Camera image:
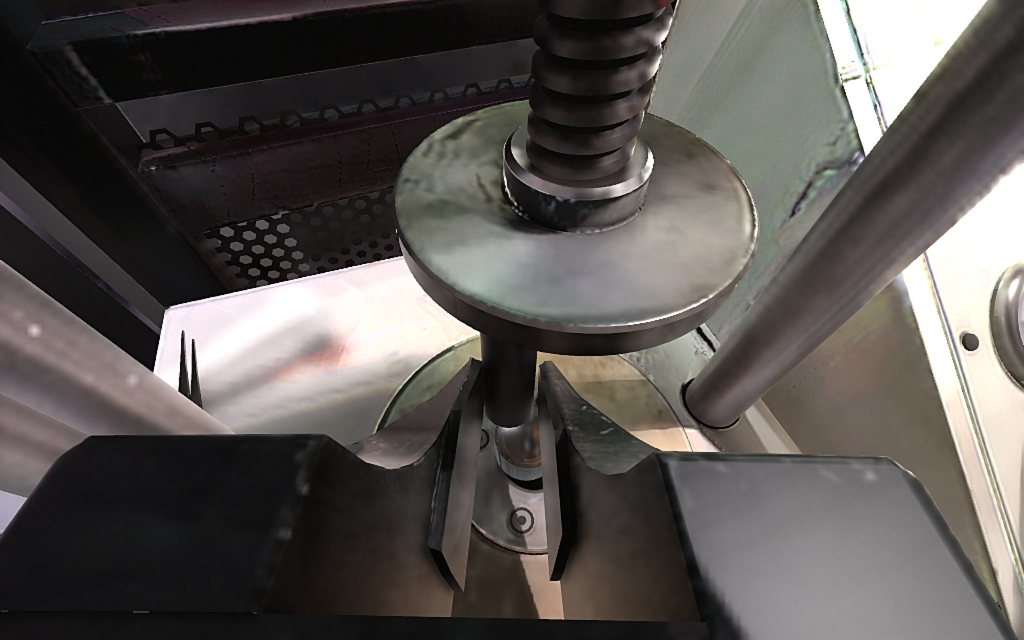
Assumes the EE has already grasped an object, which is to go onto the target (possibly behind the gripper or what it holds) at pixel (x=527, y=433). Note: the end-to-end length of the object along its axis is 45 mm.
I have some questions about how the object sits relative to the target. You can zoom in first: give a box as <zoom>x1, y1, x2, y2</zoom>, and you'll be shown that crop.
<zoom>440, 300, 620, 480</zoom>
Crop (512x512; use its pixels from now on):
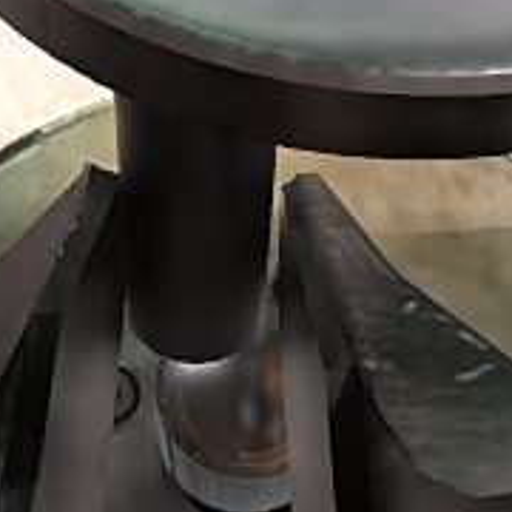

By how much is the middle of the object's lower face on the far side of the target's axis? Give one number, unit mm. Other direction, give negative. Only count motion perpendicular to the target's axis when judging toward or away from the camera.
7.4

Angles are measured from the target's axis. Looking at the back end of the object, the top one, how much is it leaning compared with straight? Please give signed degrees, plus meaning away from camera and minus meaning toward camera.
+10°

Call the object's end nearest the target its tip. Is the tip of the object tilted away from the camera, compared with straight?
No

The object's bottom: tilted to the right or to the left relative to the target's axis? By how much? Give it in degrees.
1° right

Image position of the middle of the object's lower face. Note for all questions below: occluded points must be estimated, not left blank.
(195, 307)

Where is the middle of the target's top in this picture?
(249, 378)

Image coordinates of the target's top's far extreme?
(253, 292)

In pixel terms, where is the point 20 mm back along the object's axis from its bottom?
(196, 207)

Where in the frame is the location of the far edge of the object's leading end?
(200, 251)

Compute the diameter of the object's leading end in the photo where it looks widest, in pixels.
139

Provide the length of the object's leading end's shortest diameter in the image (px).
115

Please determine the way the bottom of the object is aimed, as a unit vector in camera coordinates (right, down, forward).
[-0.01, 0.73, 0.68]

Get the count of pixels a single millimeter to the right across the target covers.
7.8

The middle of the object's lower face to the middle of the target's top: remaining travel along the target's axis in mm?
4.3 mm

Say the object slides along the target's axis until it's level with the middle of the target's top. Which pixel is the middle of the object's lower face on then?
(195, 320)

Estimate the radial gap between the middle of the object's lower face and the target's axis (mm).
10.5
